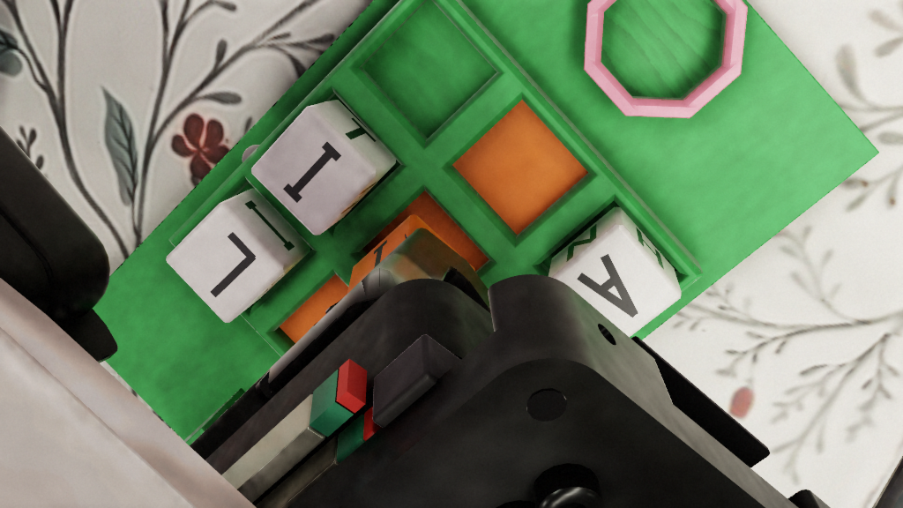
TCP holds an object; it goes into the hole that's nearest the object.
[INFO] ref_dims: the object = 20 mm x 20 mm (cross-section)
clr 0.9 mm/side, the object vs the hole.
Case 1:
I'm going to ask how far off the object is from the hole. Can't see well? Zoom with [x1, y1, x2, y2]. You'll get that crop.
[280, 140, 540, 400]
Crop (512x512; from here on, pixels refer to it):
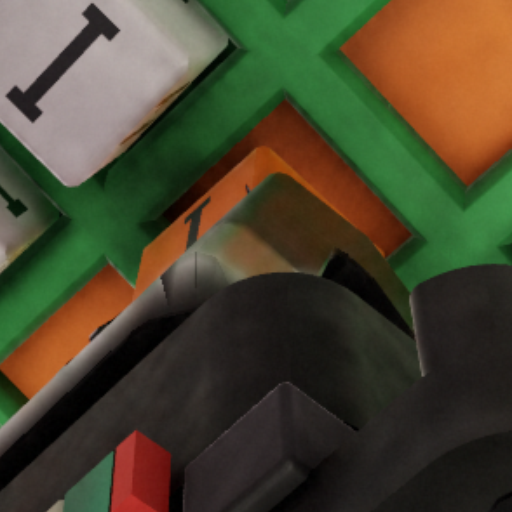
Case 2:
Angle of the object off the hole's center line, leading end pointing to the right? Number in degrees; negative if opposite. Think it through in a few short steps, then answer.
Leading end at [264, 252]
10 mm back along its center line: [260, 296]
If it were straight, that would be at [245, 276]
The difference has a component of 13.4 px to the right
At about 9.16 px/mm, that's 13.4 / 9.16 = 1.5 mm
Its tail end leans asin(1.5 / 10) = 9° that way, so its leading end points to the left
Final answer: -9
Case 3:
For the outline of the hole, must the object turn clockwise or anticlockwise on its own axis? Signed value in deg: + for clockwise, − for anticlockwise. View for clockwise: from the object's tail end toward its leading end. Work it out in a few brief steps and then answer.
Across its leading end, its midline runs from [200, 195] to [326, 307]
Matched to the hole, that would run from [199, 195] to [327, 307]
So it's rolled about 0°
Final answer: 0
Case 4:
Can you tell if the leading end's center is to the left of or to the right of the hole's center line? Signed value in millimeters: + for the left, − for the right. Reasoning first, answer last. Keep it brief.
Leading end at [264, 252], hole at [279, 232]
Gap along the axis ≈ 4.3 mm
Pushed straight in, it lands at [271, 242]
Its miss has a component of 8.2 px to the left
Scale that way ≈ 8.57 px/mm
Offset = 8.2 / 8.57 = 1.0 mm
Final answer: +1.0
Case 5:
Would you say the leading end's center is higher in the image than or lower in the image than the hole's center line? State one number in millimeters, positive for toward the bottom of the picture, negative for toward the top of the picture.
+1.2
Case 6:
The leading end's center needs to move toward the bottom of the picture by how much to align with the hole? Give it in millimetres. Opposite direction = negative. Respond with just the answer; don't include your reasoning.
-1.2
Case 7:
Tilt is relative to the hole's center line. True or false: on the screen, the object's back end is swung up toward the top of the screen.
False
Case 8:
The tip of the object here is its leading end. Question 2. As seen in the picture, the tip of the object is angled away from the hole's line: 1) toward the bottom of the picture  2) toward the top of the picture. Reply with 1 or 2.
2
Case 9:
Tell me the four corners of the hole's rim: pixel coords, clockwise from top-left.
[139, 223], [282, 90], [423, 241], [277, 369]
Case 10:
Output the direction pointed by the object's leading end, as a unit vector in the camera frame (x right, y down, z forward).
[0.01, -0.46, 0.89]
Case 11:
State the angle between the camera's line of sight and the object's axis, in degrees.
28
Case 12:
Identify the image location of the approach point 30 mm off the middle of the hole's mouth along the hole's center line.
[221, 308]
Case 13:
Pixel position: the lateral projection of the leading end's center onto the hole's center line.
[272, 242]
